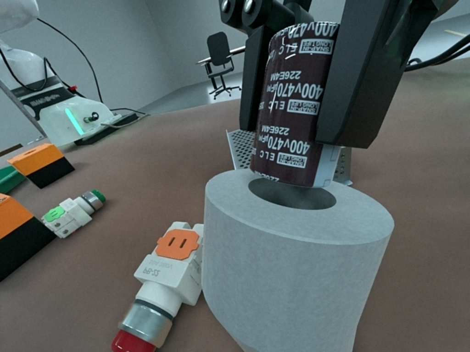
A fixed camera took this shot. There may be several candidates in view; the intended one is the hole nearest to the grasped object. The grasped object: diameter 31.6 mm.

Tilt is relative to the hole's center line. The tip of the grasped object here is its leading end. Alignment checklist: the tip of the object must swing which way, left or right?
right

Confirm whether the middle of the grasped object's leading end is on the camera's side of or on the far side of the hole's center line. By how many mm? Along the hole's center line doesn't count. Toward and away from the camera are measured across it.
far side, 0.9 mm

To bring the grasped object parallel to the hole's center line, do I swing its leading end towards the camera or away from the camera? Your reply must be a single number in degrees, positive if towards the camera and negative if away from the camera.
-4

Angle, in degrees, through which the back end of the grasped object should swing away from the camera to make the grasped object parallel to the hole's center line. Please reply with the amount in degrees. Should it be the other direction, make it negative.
-4
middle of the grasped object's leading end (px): (288, 175)
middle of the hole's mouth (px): (290, 190)
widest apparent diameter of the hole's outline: 90 px
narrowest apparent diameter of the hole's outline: 28 px
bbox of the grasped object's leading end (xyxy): [249, 166, 330, 188]
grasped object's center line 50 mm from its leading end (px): (318, 33)
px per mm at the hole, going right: 2.6
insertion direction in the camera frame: [-0.09, 0.95, 0.29]
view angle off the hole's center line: 71 deg
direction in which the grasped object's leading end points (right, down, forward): [-0.14, 0.96, 0.24]
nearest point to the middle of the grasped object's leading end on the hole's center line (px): (292, 177)
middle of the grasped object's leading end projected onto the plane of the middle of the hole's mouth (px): (285, 188)
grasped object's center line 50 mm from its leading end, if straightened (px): (313, 29)
